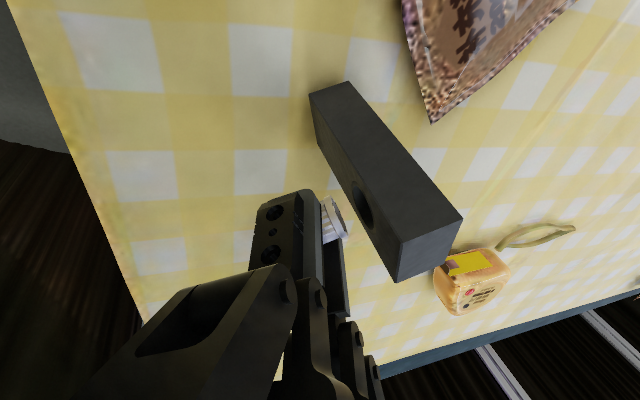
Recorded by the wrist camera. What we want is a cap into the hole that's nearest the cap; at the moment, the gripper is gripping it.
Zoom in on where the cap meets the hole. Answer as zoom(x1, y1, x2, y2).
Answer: zoom(300, 150, 400, 250)
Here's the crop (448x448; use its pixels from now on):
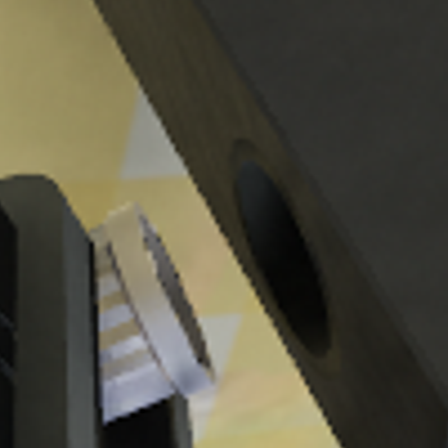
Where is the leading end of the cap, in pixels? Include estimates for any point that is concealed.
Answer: (175, 292)
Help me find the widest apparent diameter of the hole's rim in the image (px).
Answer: 213 px
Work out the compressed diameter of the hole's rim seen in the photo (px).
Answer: 51 px
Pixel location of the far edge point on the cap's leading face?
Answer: (184, 288)
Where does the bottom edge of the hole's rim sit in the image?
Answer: (321, 359)
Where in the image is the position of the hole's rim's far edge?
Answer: (260, 267)
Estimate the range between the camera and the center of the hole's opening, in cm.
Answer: 11.6 cm
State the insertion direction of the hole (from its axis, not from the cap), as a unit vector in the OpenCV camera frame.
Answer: [0.93, -0.35, 0.11]
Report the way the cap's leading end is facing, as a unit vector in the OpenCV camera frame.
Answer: [0.90, -0.41, -0.14]
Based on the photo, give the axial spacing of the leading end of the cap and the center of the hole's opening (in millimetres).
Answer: 9.3 mm
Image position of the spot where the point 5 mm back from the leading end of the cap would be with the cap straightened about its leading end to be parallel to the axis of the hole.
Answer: (121, 313)
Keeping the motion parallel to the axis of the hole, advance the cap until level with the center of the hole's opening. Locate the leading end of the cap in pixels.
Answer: (275, 254)
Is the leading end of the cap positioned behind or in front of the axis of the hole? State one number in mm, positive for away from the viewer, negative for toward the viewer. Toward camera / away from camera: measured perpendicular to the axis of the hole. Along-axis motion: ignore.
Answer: 1.8
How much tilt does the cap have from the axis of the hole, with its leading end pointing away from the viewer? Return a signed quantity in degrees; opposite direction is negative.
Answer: -15
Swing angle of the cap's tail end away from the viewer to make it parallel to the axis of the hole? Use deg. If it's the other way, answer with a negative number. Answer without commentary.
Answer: -15
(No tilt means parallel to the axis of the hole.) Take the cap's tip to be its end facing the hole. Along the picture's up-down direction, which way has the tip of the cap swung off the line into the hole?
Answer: Upward
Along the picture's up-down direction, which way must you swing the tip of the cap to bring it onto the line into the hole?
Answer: Downward
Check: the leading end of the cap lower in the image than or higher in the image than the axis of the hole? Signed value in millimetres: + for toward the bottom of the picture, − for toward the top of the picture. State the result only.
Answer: -0.6
